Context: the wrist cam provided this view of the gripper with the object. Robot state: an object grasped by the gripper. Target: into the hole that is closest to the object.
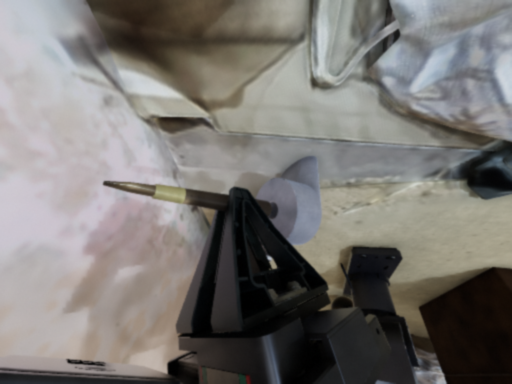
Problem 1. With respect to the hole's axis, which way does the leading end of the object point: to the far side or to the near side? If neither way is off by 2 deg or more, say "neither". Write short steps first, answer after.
Leading end at (266, 209)
50 mm back along its center line: (213, 200)
If it were straight, that would be at (209, 202)
The difference has a component of 3.2 px to the near side
At about 0.57 px/mm, that's 3.2 / 0.57 = 5.6 mm
Its rear end leans asin(5.6 / 50) = 6° that way, so its leading end points to the far side
Answer: Far side
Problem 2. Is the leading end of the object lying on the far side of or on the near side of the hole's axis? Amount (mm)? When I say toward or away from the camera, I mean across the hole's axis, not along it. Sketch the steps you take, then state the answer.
Leading end at (266, 209), hole at (272, 210)
Gap along the axis ≈ 10.9 mm
Pushed straight in, it lands at (276, 210)
Its miss has a component of 4.0 px to the near side
Scale that way ≈ 0.75 px/mm
Offset = 4.0 / 0.75 = 5.3 mm
Answer: 5.3 mm to the near side
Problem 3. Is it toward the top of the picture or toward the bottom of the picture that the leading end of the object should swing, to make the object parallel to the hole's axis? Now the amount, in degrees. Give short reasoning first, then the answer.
Leading end at (266, 209)
50 mm back along its center line: (213, 200)
If it were straight, that would be at (209, 202)
The difference has a component of 2.2 px toward the top of the picture
At about 1.49 px/mm, that's 2.2 / 1.49 = 1.5 mm
Its rear end leans asin(1.5 / 50) = 2° that way, so its leading end points toward the bottom of the picture
Answer: 2 deg up
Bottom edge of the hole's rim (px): (271, 219)
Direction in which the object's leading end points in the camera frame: [0.74, 0.17, 0.65]
